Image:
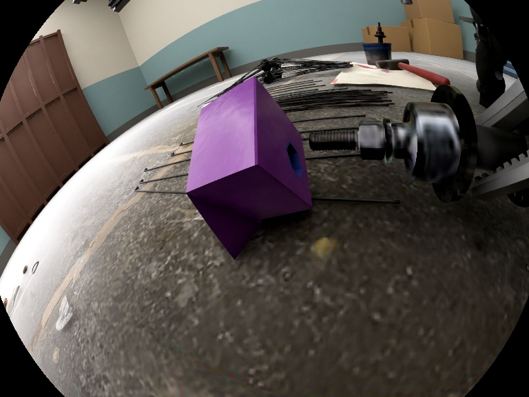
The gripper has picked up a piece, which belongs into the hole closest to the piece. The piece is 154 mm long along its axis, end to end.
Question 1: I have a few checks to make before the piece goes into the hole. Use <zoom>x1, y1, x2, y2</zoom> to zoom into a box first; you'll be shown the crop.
<zoom>240, 40, 470, 270</zoom>
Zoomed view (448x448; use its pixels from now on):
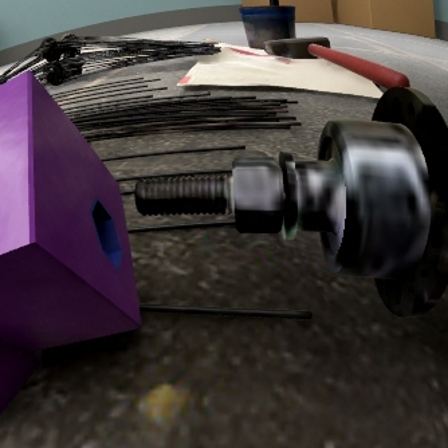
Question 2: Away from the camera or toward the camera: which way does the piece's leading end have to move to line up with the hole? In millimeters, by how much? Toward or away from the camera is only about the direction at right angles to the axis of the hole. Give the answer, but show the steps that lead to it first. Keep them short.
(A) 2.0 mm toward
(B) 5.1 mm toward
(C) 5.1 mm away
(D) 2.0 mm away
Leading end at (138, 197), hole at (107, 233)
Gap along the axis ≈ 9.2 mm
Pushed straight in, it lands at (97, 212)
Its miss has a component of 2.7 px toward the camera
Scale that way ≈ 1.38 px/mm
Offset = 2.7 / 1.38 = 2.0 mm
Answer: D
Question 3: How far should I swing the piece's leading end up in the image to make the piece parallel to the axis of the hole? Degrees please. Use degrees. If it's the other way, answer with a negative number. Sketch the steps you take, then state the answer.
Leading end at (138, 197)
50 mm back along its center line: (385, 200)
If it were straight, that would be at (368, 131)
The difference has a component of 70.0 px down in the image
At about 5.36 px/mm, that's 70.0 / 5.36 = 13.1 mm
Its tail end leans asin(13.1 / 50) = 15° that way, so its leading end points up in the image
Answer: -15
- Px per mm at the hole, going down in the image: 4.7
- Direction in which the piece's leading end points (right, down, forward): [-0.88, -0.04, 0.48]
